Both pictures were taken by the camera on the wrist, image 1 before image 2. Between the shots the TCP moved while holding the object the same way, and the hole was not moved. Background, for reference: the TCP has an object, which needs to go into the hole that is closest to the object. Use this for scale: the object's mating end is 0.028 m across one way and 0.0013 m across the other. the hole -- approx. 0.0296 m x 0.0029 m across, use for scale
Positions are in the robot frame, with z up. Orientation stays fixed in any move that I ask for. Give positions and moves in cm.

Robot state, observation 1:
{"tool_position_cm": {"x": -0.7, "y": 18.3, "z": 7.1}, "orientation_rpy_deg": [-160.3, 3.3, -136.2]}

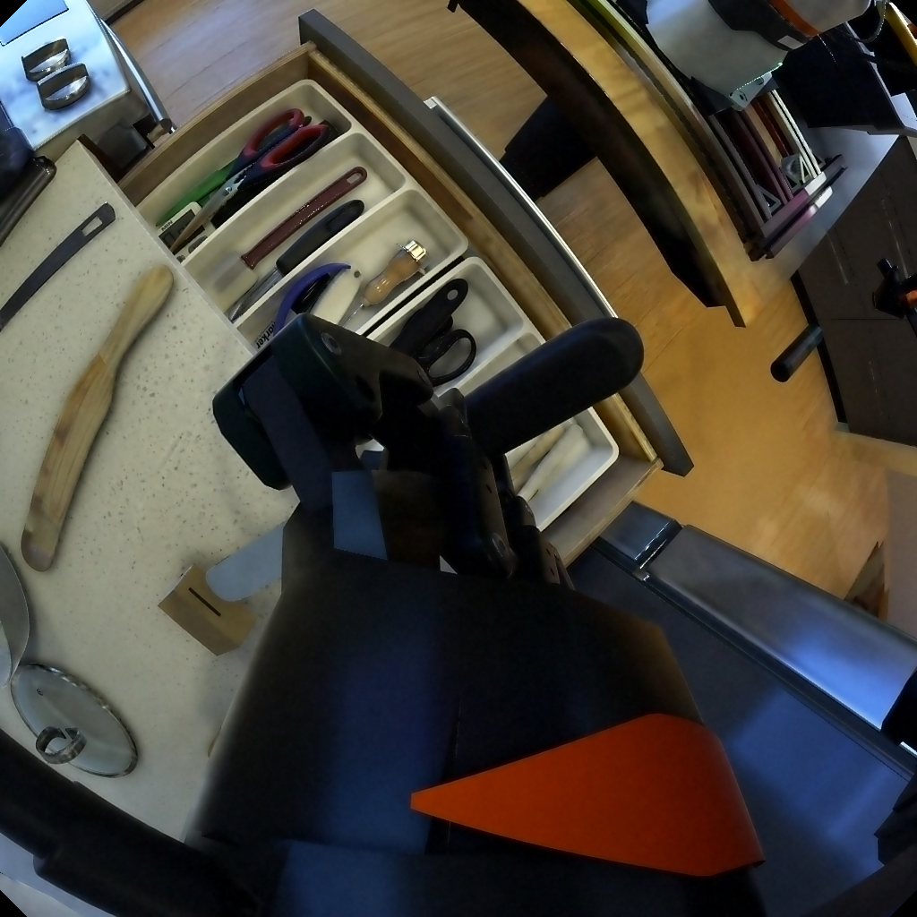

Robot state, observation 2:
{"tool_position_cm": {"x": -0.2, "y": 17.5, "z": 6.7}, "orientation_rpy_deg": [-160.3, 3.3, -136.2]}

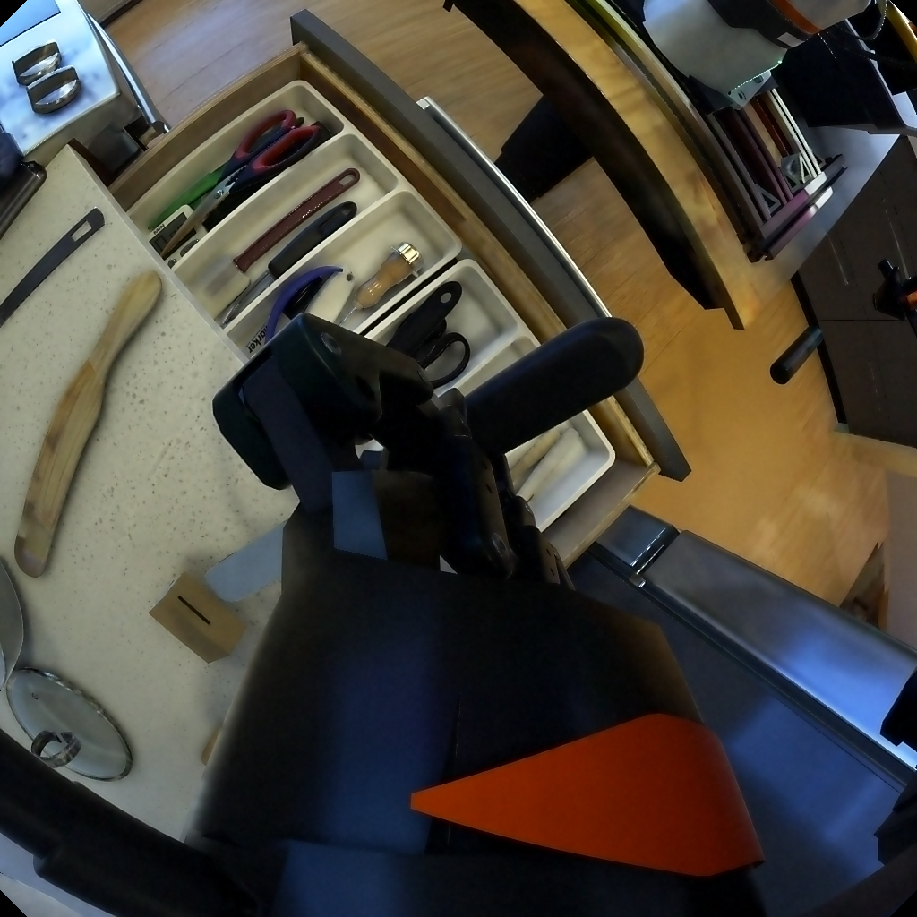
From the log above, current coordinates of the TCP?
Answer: {"x": -0.2, "y": 17.5, "z": 6.7}
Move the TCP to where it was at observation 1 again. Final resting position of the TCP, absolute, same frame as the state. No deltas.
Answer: {"x": -0.7, "y": 18.3, "z": 7.1}
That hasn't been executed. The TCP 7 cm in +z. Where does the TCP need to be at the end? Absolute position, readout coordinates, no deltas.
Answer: {"x": -0.2, "y": 17.5, "z": 13.7}
